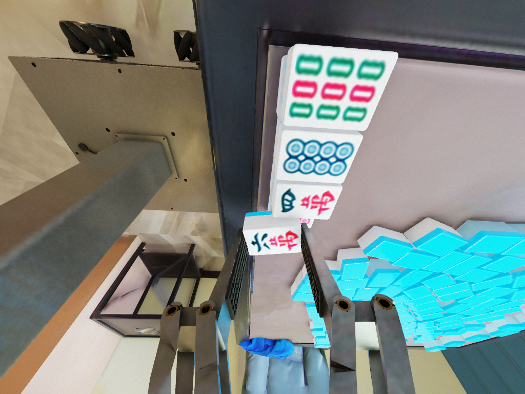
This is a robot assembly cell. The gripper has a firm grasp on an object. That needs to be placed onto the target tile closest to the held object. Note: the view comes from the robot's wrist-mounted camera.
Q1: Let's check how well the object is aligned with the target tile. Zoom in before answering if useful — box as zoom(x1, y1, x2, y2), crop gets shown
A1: zoom(210, 140, 380, 310)
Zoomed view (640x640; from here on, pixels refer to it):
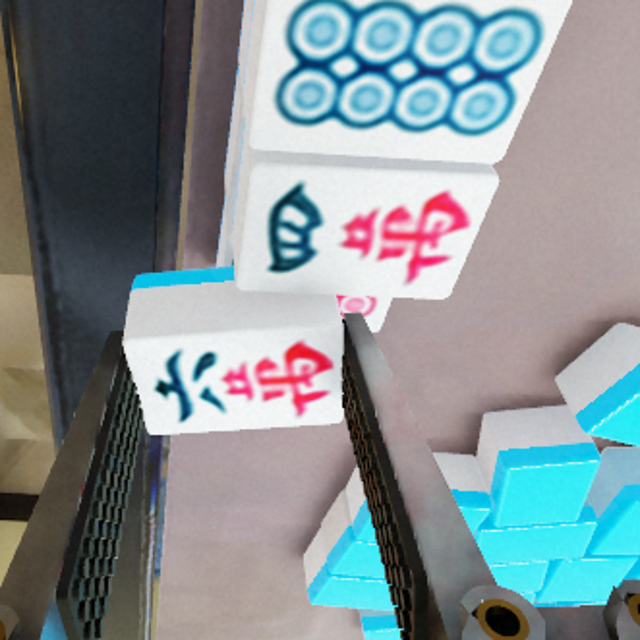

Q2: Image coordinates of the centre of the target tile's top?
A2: [308, 287]

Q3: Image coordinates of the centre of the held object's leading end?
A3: [234, 312]

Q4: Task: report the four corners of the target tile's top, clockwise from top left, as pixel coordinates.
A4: [227, 233], [415, 245], [380, 334], [214, 325]

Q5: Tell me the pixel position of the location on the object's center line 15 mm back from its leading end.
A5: [236, 353]

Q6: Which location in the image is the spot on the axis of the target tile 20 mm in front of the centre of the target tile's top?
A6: [318, 341]

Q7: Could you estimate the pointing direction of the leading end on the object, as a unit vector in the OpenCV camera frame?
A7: [0.02, -0.57, 0.82]

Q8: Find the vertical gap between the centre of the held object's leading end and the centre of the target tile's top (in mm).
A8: 10

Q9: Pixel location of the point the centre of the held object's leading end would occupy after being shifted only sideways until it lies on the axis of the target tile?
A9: [313, 314]

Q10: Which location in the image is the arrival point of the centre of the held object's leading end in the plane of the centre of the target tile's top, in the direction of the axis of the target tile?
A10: [233, 286]

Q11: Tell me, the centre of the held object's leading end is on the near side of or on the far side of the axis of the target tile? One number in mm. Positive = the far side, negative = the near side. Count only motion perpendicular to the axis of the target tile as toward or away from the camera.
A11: -4

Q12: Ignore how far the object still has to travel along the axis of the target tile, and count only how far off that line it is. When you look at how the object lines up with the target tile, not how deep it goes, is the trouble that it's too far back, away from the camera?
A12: No

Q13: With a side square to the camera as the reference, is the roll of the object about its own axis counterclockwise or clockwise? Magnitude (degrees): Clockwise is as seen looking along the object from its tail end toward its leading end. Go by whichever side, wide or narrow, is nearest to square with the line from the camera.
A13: 4° counterclockwise

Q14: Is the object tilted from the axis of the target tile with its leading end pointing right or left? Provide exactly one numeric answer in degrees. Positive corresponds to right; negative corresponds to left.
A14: 0

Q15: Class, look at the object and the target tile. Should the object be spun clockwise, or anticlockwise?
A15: clockwise

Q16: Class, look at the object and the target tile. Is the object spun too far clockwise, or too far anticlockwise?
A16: anticlockwise

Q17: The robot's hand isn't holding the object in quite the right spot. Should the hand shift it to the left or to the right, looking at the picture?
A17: It should shift it to the right.

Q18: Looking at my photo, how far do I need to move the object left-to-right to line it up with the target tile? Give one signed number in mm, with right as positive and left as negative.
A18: +22 mm

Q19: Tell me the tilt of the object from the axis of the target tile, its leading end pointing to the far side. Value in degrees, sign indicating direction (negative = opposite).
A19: 4

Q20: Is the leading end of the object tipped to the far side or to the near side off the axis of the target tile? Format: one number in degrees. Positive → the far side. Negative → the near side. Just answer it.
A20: 4

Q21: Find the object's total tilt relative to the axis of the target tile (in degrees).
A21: 4
